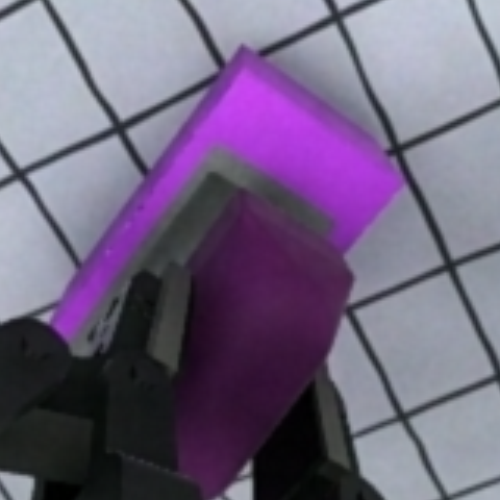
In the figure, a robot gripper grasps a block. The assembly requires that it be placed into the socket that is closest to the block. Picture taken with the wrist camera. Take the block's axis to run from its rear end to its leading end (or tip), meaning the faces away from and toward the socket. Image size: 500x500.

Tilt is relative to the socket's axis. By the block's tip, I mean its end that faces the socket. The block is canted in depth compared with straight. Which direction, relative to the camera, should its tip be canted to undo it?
Toward the camera

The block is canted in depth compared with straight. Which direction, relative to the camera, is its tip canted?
Away from the camera

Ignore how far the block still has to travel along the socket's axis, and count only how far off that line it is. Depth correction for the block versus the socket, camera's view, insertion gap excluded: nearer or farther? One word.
farther

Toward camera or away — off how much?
2.4 mm toward the camera.

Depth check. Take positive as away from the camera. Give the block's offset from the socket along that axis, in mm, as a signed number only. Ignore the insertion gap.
-2.4

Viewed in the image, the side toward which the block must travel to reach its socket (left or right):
Left

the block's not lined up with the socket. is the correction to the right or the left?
to the left

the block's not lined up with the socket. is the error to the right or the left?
to the right

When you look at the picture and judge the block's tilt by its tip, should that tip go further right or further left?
The tip should go further right.

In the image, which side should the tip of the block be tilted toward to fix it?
Right

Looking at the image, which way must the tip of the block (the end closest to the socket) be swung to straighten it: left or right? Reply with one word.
right
